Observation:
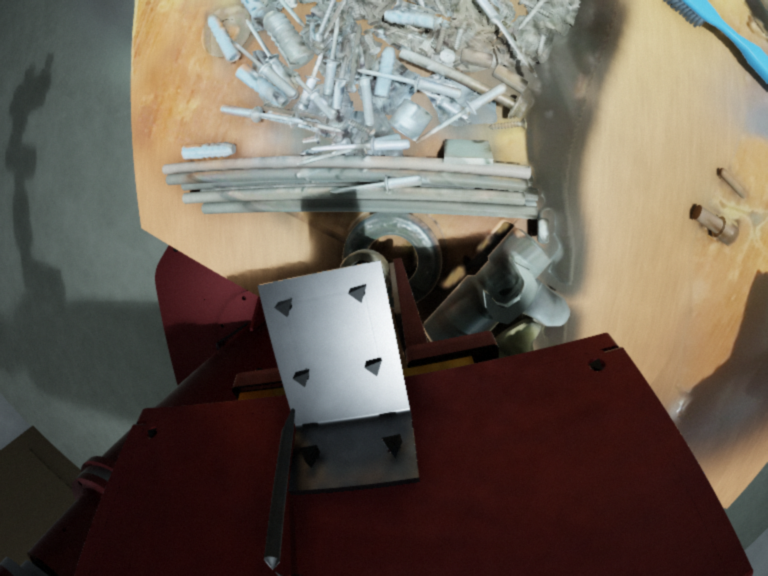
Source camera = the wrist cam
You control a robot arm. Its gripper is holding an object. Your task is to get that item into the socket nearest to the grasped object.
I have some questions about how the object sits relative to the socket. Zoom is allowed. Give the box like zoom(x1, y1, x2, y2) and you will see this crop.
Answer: zoom(290, 160, 460, 330)
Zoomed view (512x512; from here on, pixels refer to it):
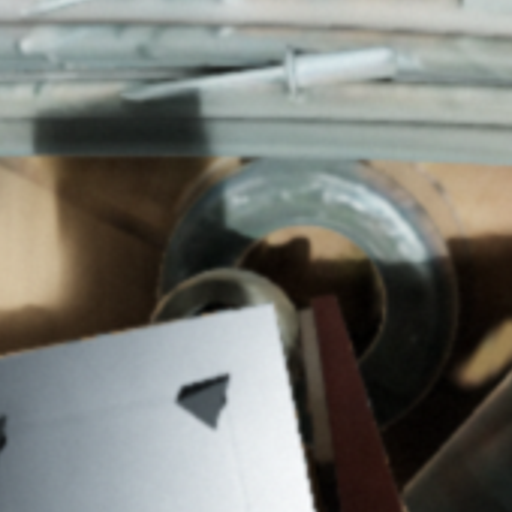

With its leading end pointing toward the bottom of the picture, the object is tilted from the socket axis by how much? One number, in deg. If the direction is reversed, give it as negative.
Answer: 8

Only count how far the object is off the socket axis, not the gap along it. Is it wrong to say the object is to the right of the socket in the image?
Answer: Yes

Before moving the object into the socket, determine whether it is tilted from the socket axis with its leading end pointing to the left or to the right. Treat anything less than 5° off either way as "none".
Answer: none

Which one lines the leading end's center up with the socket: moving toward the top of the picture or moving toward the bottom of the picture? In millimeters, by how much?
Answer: 1 mm up

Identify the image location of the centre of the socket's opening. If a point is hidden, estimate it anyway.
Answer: (303, 309)

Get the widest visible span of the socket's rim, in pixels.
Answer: 198

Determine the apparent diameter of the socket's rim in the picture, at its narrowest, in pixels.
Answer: 189

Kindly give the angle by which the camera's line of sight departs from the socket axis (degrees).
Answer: 14

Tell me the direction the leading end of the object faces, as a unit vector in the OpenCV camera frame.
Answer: [0.14, -0.14, 0.98]

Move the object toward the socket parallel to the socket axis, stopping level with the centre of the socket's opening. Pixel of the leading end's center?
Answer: (251, 311)
